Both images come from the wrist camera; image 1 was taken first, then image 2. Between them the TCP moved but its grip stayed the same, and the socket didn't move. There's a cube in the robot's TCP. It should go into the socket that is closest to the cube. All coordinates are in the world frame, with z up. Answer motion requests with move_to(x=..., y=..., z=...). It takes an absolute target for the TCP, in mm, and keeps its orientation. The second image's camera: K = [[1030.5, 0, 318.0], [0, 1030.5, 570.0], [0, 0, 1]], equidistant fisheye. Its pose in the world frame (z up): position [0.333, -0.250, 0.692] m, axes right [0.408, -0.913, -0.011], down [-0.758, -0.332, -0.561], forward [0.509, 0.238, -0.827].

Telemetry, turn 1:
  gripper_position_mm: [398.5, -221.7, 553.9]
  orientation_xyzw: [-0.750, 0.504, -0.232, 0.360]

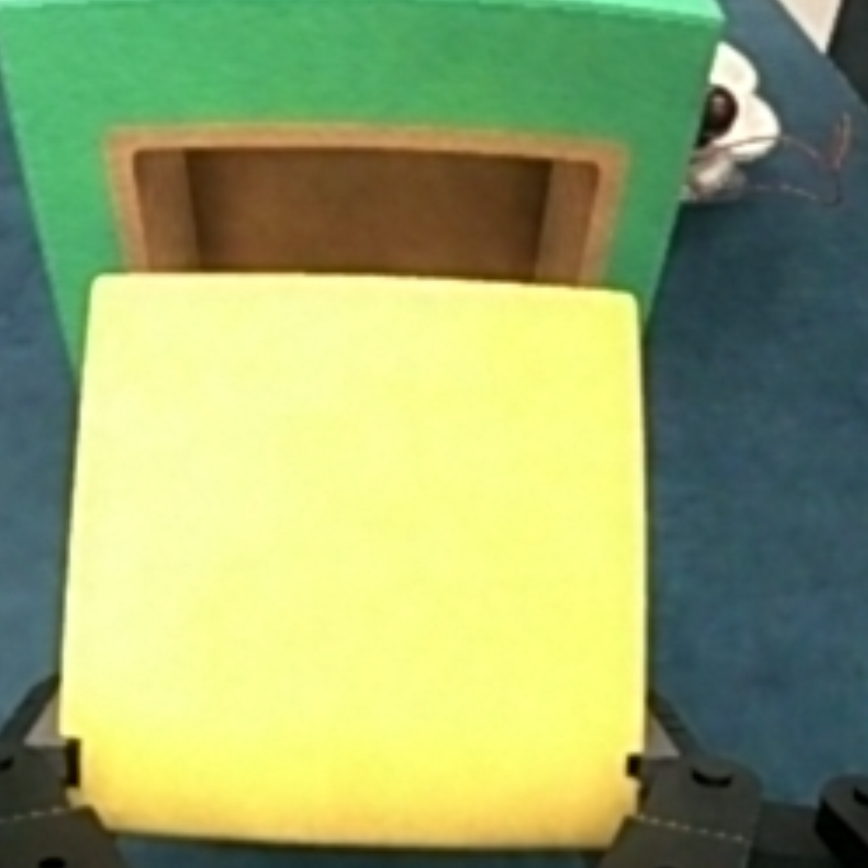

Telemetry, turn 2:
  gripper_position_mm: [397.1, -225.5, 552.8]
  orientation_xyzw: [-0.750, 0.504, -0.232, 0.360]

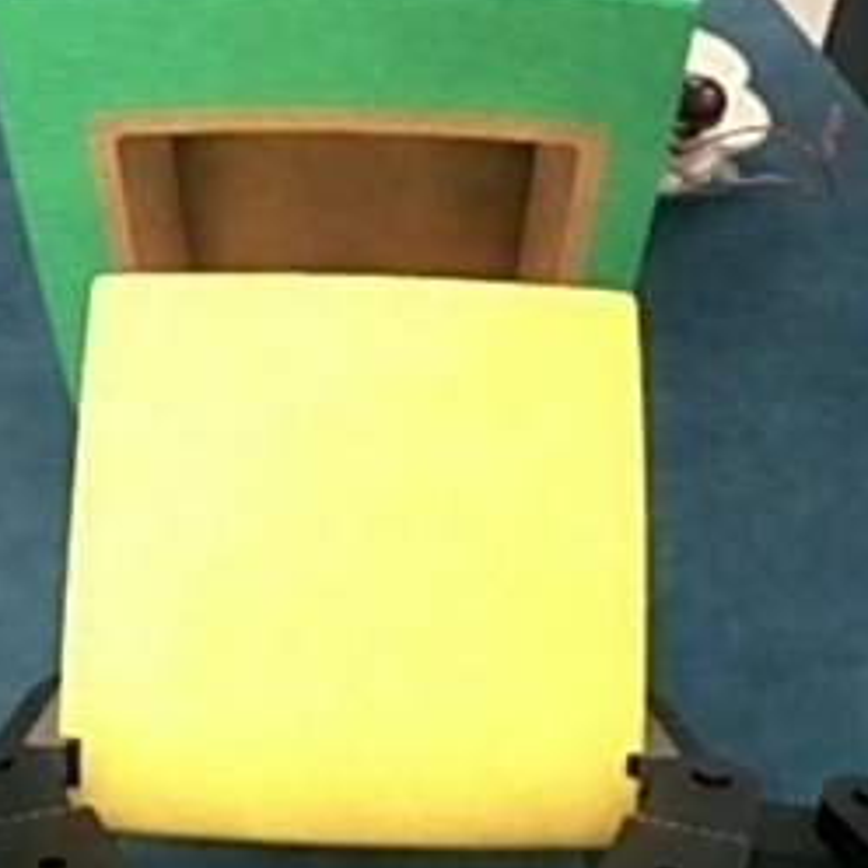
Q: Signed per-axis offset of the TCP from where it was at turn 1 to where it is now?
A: [-1.4, -3.8, -1.1]
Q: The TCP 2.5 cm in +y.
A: move_to(x=397.1, y=-200.5, z=552.8)
